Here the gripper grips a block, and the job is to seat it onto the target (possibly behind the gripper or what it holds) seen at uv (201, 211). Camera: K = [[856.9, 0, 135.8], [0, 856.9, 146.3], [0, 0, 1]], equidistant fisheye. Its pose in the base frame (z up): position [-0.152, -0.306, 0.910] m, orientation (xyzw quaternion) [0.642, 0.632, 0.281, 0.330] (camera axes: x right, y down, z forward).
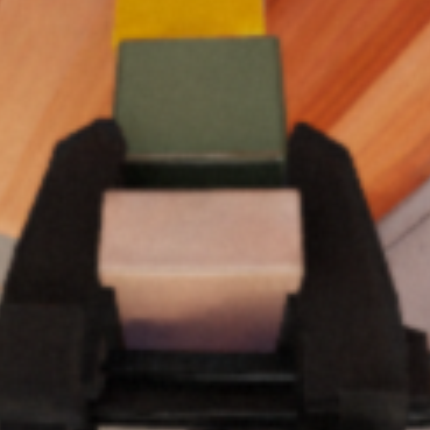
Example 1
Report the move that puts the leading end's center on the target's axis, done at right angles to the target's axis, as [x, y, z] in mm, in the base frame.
[4.7, -0.2, 0.0]
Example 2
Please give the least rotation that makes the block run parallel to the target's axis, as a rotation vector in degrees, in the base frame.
[0, -1, 0]
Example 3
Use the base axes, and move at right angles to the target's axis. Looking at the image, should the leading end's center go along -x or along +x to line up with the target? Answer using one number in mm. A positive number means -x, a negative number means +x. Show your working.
Move right ≈ -0.3 mm, along [-0.01, 1.00, 0.00]
Move farther from the camera ≈ 4.7 mm, along [1.00, 0.01, 0.00]
x: -0.3 × -0.01 + 4.7 × 1.0 = 4.7 mm
So: -4.7
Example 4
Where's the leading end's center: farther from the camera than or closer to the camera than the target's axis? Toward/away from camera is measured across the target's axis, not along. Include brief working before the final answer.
Leading end at [203, 237], target at [201, 211]
Gap along the axis ≈ 8.5 mm
Pushed straight on, it lands at [203, 195]
Its miss has a component of 15.5 px closer to the camera
Scale that way ≈ 3.31 px/mm
Offset = 15.5 / 3.31 = 4.7 mm
So: closer
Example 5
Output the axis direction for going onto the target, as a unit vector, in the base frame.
[0.00, 0.00, -1.00]
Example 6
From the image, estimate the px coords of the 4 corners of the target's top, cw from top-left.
[105, 161], [291, 157], [284, 253], [125, 255]
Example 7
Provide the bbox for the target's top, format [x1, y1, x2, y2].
[105, 157, 291, 255]
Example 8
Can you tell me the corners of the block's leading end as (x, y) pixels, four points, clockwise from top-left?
[103, 186], [299, 186], [287, 280], [121, 279]
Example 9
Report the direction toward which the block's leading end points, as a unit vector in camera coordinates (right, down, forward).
[0.06, -0.79, 0.60]
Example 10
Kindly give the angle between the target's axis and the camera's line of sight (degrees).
56
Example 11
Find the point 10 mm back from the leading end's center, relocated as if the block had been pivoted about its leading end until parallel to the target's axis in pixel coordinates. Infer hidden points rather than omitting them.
[202, 290]
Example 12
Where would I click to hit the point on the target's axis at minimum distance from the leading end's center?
[201, 252]
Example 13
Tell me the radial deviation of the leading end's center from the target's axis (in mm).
4.7
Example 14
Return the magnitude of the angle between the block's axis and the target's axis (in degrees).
1
